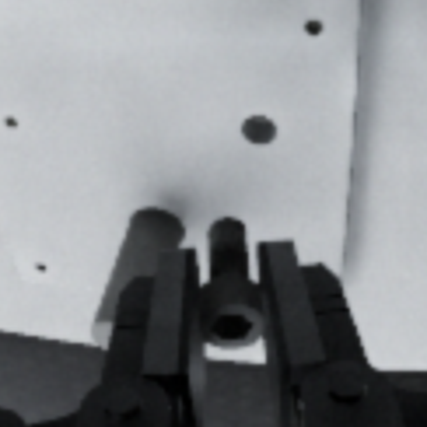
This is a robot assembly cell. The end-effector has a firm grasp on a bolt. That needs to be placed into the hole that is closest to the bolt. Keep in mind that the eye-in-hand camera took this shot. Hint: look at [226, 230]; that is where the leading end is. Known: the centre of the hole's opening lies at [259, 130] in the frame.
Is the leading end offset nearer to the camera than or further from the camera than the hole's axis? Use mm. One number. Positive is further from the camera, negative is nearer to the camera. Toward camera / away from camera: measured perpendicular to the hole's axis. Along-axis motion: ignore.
5
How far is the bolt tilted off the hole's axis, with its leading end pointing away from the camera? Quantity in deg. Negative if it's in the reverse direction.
8
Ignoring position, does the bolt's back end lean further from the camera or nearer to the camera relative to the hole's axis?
nearer
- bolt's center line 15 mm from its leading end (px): [229, 278]
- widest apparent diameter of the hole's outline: 36 px
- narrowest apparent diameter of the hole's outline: 28 px
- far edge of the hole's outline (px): [256, 144]
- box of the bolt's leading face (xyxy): [207, 215, 246, 245]
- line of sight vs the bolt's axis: 39°
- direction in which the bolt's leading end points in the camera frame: [-0.04, -0.51, 0.86]
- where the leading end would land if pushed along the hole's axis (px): [245, 143]
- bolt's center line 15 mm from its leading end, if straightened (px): [215, 283]
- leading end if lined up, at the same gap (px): [243, 217]
